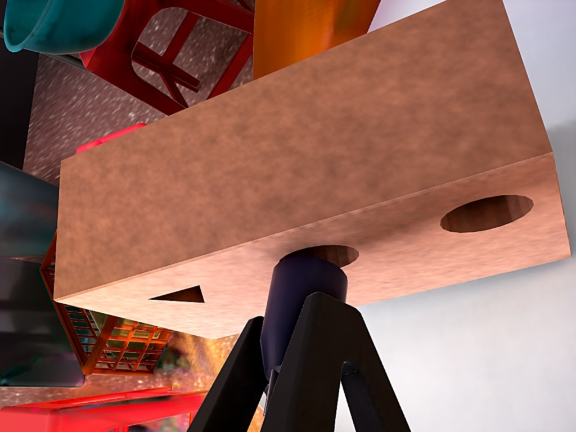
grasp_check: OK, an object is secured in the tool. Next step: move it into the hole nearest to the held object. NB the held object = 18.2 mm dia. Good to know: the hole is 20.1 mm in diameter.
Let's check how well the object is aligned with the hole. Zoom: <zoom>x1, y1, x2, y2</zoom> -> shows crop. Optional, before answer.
<zoom>190, 170, 390, 370</zoom>
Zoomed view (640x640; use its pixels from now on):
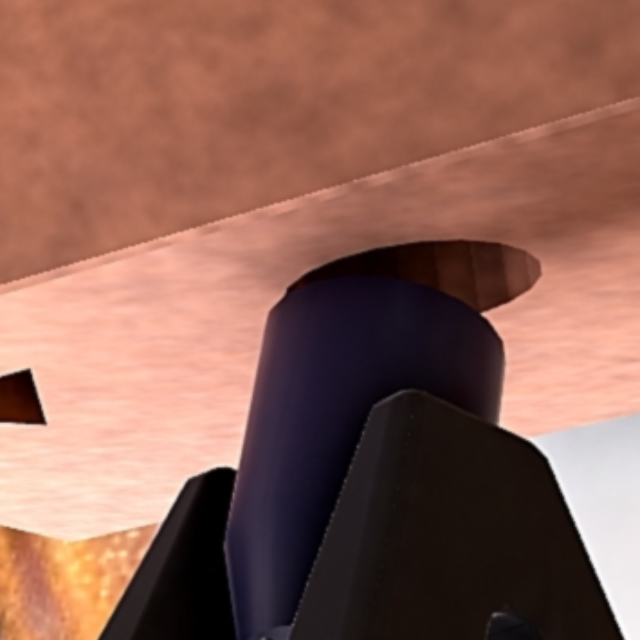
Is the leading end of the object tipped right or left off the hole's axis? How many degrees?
13° right
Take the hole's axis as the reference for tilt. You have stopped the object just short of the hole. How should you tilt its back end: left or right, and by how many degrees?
Right, 13°
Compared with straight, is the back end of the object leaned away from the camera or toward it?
Toward the camera
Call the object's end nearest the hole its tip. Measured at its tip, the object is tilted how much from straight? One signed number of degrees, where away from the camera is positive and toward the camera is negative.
+17°
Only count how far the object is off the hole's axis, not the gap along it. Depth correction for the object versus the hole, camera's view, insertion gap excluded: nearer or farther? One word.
farther
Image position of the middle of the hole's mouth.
x=412, y=287
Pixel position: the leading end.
x=383, y=347
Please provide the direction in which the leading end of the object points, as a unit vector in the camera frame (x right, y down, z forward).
[0.15, -0.77, 0.63]
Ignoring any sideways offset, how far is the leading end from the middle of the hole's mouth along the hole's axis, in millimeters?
5 mm
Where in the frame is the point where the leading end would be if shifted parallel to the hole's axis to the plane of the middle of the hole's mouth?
x=375, y=282
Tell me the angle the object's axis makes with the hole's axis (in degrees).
21
